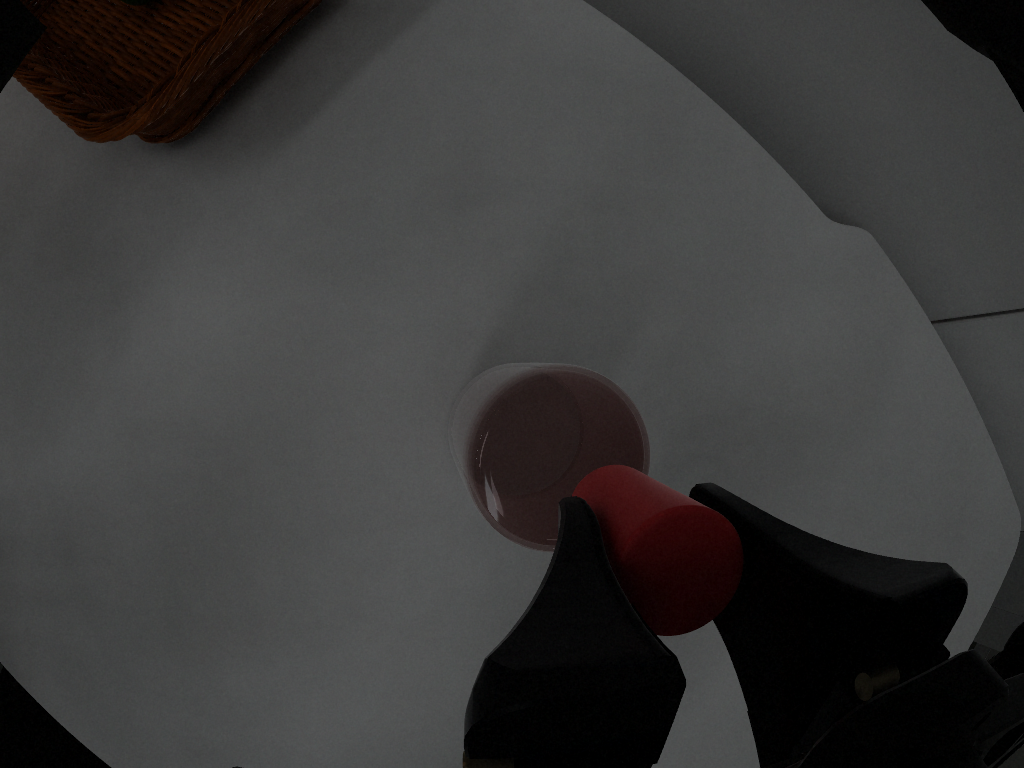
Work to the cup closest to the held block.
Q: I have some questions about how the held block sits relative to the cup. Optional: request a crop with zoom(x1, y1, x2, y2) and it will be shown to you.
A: zoom(350, 328, 790, 768)
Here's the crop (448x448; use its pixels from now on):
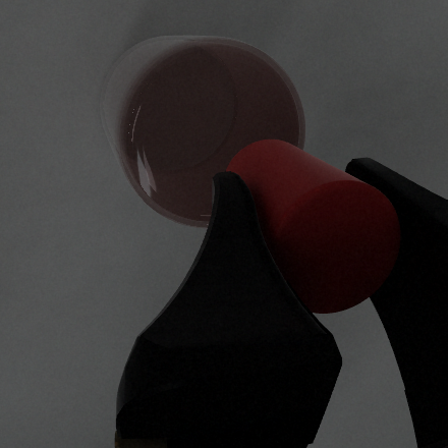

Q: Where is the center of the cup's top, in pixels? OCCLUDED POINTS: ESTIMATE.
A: [220, 139]

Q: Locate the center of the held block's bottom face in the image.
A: [268, 184]

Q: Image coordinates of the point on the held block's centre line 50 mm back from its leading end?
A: [324, 237]

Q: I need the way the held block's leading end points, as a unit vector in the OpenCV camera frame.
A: [-0.03, 0.03, 1.00]

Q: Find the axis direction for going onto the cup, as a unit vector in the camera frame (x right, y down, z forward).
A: [-0.15, -0.01, 0.99]

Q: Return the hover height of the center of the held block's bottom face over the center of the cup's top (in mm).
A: 3.4 mm

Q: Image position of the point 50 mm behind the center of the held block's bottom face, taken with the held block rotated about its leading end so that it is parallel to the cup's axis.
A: [349, 243]

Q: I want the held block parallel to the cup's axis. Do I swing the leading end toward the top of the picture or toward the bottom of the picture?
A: Up

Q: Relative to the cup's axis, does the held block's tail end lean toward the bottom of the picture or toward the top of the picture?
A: Up

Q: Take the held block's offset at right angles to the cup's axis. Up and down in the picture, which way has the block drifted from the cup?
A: Down

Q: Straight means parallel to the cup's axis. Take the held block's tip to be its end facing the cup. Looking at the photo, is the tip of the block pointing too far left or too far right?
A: It's pointing too far right.

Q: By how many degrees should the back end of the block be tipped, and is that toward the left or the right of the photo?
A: 6.8°, toward the right.
